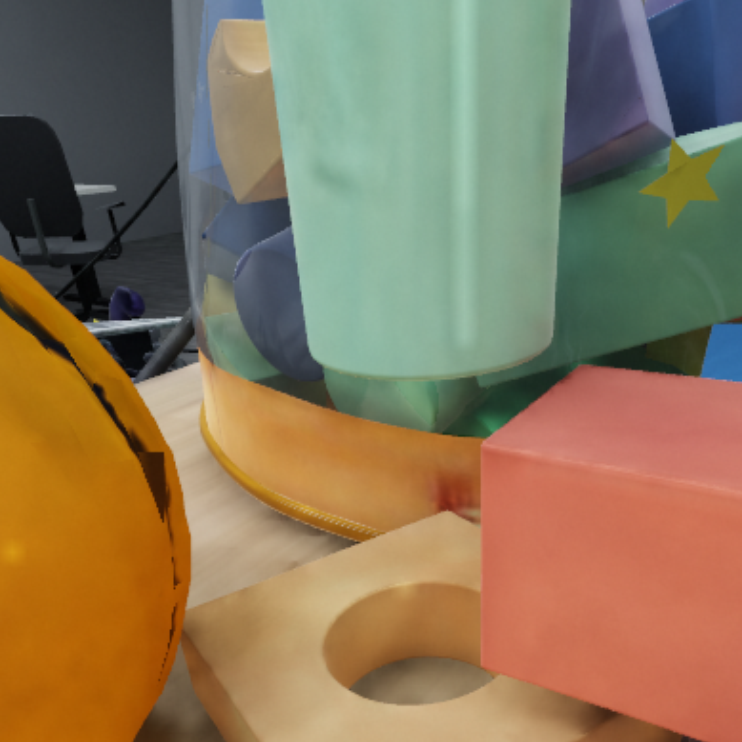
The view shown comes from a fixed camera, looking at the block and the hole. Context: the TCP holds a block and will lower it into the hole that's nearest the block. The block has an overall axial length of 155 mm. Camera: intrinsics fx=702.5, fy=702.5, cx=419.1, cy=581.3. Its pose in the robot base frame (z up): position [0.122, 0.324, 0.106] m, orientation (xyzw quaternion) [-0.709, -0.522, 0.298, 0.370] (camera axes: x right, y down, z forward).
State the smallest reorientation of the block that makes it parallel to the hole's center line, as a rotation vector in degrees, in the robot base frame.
[-1, 0, 0]
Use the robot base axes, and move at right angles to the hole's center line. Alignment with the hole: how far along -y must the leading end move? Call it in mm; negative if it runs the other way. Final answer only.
3.5
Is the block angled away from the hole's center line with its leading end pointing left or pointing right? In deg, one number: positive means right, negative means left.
1
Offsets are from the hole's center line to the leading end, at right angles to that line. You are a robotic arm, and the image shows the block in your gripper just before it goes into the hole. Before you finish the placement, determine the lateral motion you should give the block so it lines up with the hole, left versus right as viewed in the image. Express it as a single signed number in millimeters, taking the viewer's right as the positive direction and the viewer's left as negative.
-3.4 mm
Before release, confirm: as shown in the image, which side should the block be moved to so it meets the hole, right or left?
Left
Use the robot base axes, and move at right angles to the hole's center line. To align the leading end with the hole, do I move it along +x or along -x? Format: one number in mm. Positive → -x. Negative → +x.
-0.1
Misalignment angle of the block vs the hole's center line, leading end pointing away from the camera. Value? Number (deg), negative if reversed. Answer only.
1
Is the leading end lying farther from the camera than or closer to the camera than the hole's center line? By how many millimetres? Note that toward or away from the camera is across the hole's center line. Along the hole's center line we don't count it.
1.0 mm farther
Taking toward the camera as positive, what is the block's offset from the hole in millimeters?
-1.0 mm
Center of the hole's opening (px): (421, 637)
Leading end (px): (430, 344)
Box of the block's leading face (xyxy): [310, 313, 551, 383]
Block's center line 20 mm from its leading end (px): (423, 196)
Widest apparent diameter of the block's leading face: 242 px
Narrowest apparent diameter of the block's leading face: 68 px
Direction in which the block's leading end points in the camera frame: [0.06, 0.83, 0.56]
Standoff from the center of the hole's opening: 56.1 mm
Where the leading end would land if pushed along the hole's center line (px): (438, 633)
